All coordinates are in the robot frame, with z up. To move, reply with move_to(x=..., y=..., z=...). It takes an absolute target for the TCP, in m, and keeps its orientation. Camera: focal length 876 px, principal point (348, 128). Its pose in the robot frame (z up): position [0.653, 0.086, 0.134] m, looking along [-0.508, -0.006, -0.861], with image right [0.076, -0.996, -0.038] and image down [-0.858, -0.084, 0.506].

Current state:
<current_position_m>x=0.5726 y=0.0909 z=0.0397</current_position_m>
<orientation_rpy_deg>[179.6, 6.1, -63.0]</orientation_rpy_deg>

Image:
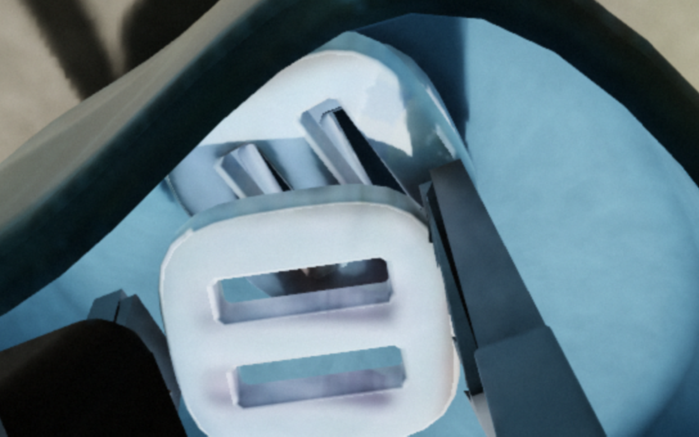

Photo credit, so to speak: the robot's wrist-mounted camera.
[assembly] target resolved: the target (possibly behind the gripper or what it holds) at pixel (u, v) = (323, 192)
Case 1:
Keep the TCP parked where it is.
move_to(x=0.5726, y=0.0909, z=0.0397)
